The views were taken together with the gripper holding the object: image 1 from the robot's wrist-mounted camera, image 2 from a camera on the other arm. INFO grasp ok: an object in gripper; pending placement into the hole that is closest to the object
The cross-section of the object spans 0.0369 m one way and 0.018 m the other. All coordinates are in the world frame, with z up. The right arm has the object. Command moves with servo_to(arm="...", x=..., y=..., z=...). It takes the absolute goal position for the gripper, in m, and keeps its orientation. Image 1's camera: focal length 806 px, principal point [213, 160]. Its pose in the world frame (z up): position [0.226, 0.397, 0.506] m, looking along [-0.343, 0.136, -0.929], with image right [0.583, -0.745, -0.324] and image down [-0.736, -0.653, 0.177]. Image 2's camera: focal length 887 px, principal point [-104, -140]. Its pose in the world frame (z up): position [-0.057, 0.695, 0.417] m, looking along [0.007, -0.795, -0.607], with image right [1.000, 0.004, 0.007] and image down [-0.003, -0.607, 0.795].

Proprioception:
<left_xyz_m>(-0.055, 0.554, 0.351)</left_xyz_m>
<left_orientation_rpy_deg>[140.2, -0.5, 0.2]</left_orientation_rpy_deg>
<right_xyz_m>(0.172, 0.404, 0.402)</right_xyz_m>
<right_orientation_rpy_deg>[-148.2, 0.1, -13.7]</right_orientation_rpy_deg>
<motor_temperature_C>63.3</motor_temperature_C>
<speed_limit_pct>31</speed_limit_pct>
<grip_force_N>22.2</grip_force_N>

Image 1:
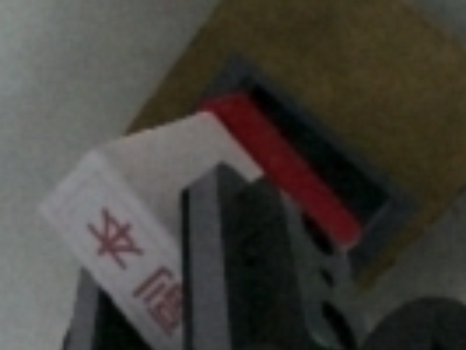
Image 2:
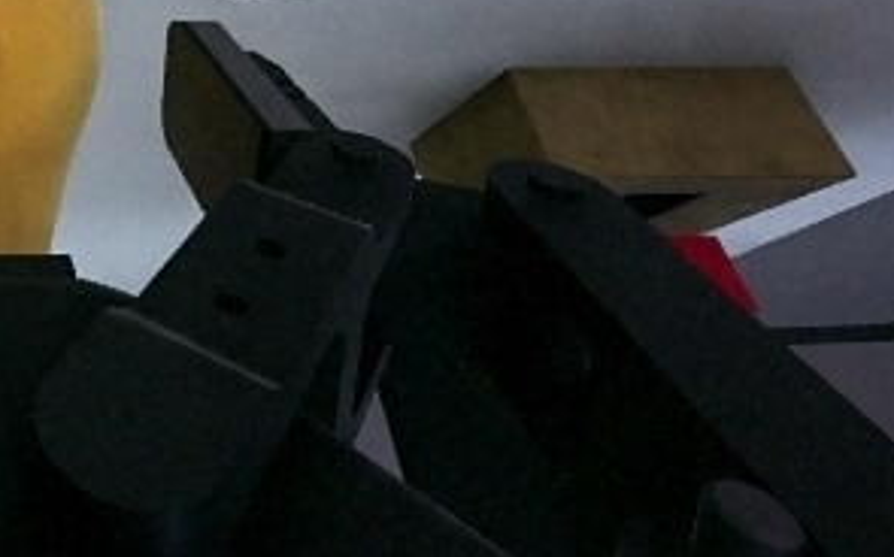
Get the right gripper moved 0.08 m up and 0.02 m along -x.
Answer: servo_to(arm="right", x=0.152, y=0.404, z=0.482)

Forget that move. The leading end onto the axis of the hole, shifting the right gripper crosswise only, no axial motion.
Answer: servo_to(arm="right", x=0.172, y=0.404, z=0.402)
